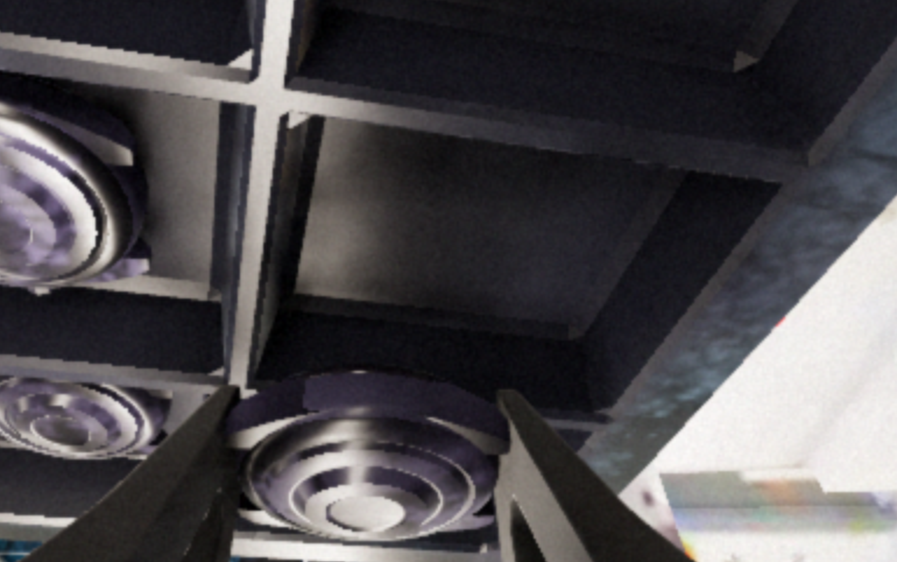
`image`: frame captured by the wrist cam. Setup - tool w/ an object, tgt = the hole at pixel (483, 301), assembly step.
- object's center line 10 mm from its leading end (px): (366, 494)
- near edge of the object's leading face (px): (353, 357)
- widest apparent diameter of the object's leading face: 249 px
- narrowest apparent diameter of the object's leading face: 130 px
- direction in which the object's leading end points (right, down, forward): [0.02, -0.62, 0.78]
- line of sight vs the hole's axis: 52 deg
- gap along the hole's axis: 10.0 mm
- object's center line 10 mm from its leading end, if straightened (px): (368, 494)
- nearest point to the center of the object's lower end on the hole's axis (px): (493, 358)
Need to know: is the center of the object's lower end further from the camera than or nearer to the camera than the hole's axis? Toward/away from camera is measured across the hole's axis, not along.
further
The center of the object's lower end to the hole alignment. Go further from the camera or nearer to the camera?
nearer
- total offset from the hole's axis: 26.3 mm
